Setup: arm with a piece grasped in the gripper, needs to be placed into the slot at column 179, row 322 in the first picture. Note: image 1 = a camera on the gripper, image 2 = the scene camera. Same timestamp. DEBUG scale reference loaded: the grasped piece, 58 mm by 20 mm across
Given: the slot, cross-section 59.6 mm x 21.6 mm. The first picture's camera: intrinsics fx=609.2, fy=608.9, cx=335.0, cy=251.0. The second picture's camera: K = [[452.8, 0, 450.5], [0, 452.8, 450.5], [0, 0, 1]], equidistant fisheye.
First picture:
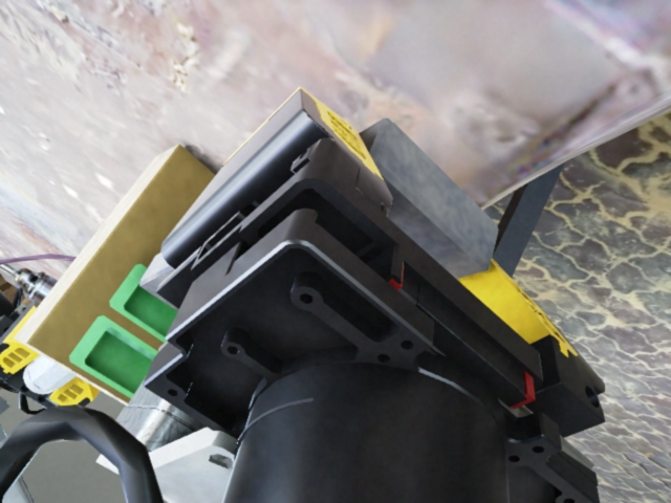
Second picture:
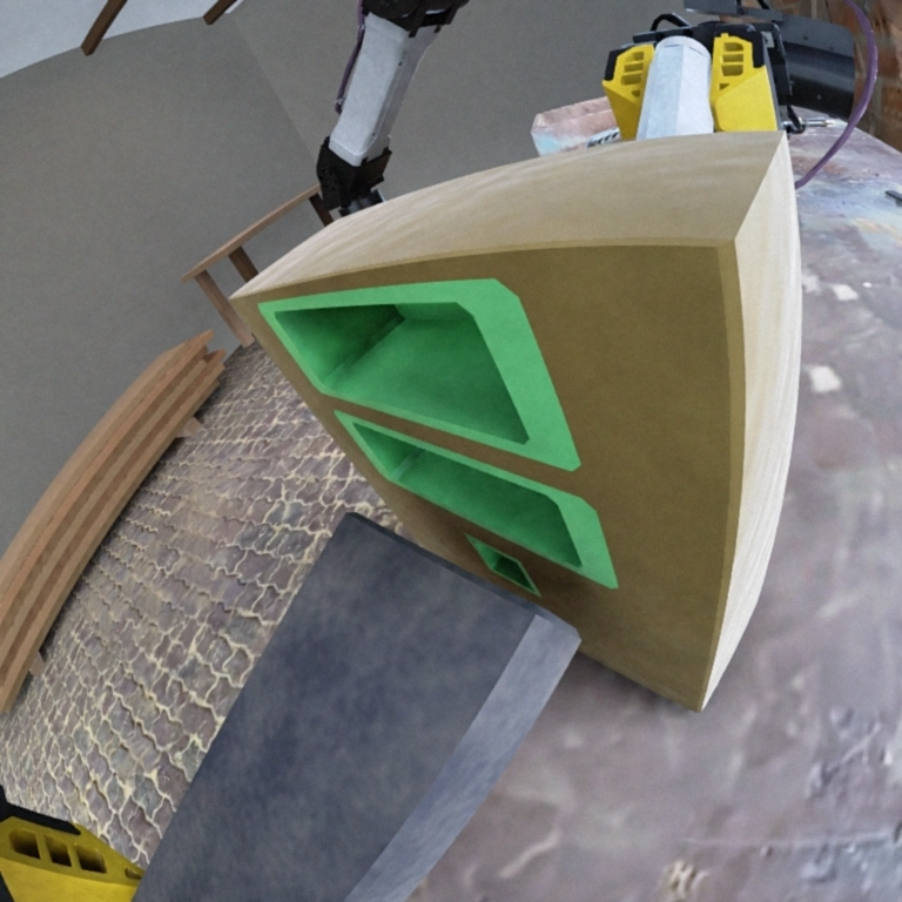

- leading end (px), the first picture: (192, 300)
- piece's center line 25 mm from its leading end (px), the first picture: (214, 291)
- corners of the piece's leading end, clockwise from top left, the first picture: (155, 254), (242, 314), (227, 345), (136, 285)
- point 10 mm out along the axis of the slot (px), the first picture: (186, 322)
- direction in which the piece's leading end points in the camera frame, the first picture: [-0.62, 0.25, 0.74]
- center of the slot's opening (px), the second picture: (450, 486)
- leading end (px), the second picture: (452, 565)
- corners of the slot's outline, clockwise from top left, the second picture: (349, 420), (555, 498), (584, 570), (393, 478)
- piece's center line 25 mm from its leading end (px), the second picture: (391, 668)
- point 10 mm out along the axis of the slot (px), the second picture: (418, 522)
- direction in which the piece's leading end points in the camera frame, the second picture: [0.50, -0.83, 0.26]
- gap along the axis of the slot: 11.4 mm
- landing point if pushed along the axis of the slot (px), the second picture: (485, 524)
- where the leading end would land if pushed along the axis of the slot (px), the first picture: (183, 300)
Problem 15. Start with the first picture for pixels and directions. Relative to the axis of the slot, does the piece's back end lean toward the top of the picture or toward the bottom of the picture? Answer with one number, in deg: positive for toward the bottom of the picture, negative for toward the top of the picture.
-11
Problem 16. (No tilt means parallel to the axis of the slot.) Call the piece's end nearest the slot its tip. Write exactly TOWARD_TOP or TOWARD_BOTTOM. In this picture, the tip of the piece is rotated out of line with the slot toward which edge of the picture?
TOWARD_BOTTOM
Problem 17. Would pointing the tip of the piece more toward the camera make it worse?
Yes
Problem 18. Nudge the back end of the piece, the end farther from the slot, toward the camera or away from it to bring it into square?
Toward the camera
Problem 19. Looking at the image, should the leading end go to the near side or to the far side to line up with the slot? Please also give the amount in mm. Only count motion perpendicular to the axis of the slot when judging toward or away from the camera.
1.7 mm to the near side
